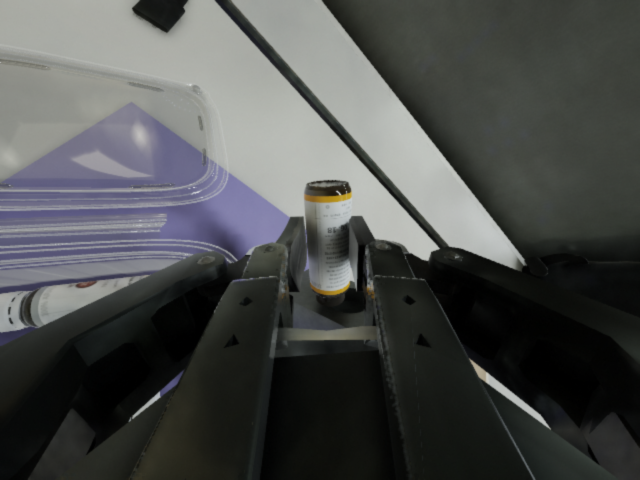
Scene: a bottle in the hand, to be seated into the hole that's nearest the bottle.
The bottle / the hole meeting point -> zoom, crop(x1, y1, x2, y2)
crop(220, 140, 440, 360)
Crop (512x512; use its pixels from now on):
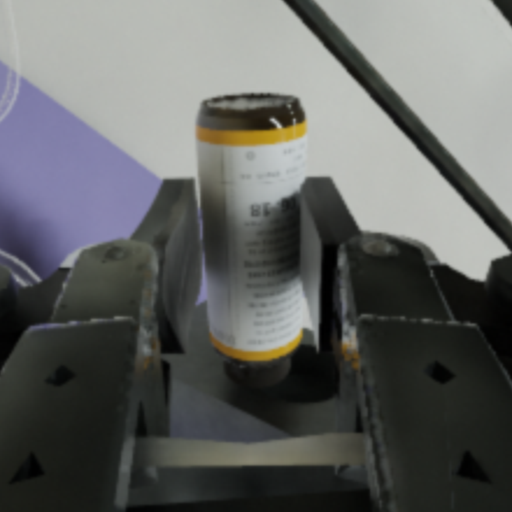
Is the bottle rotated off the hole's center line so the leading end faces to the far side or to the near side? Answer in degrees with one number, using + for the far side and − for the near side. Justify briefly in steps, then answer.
If it were straight, the bottle would be seen about 55° from end-on
It's seen about 51° from end-on
Its back end leans 55 - 51 = 4° to the near side, so its leading end points to the far side
=> +4
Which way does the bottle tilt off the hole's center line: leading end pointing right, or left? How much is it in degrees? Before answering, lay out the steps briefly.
Leading end at [256, 364]
50 mm back along its center line: [252, 189]
If it were straight, that would be at [251, 184]
The difference has a component of 1.6 px right
At about 4.29 px/mm, that's 1.6 / 4.29 = 0.4 mm
Its back end leans asin(0.4 / 50) = 0° that way
=> 0 deg
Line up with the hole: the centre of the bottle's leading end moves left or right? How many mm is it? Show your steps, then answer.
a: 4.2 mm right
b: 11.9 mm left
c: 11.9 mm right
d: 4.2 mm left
Leading end at [256, 364], hole at [300, 371]
Gap along the axis ≈ 3.0 mm
Pushed straight in, it lands at [256, 373]
Its miss has a component of 43.6 px left
Scale that way ≈ 3.66 px/mm
Offset = 43.6 / 3.66 = 11.9 mm
=> c
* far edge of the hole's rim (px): [298, 344]
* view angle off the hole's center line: 54 deg
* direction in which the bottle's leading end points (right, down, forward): [0.04, 0.91, 0.41]
